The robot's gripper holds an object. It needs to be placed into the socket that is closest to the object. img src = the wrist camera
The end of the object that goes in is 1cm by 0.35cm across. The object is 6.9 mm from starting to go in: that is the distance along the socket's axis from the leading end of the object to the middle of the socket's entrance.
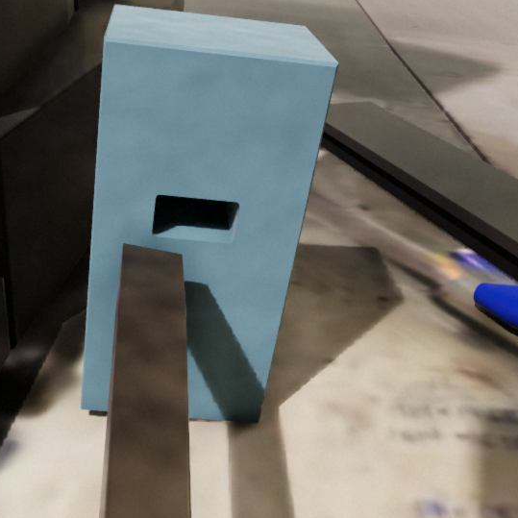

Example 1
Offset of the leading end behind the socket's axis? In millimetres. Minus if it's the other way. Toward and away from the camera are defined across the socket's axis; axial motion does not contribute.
2.0
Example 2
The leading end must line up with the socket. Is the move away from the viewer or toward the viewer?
toward
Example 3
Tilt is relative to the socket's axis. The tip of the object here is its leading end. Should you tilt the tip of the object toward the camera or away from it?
away
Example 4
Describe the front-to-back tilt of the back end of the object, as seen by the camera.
Leaning away from the camera
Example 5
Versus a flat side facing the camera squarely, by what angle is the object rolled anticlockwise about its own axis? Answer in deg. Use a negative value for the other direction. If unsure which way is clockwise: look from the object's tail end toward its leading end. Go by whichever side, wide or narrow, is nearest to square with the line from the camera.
-10
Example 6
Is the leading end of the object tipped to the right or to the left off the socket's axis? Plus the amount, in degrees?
1° right
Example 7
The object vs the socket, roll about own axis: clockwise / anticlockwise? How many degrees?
6° clockwise
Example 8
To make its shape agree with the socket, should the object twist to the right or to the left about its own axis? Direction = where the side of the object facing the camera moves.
left
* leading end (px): (152, 250)
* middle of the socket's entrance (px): (195, 219)
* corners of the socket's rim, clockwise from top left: (156, 194), (240, 202), (233, 243), (151, 236)
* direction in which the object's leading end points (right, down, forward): [0.00, -0.57, 0.82]
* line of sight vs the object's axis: 32°
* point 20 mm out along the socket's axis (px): (201, 275)
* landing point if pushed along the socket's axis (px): (152, 232)
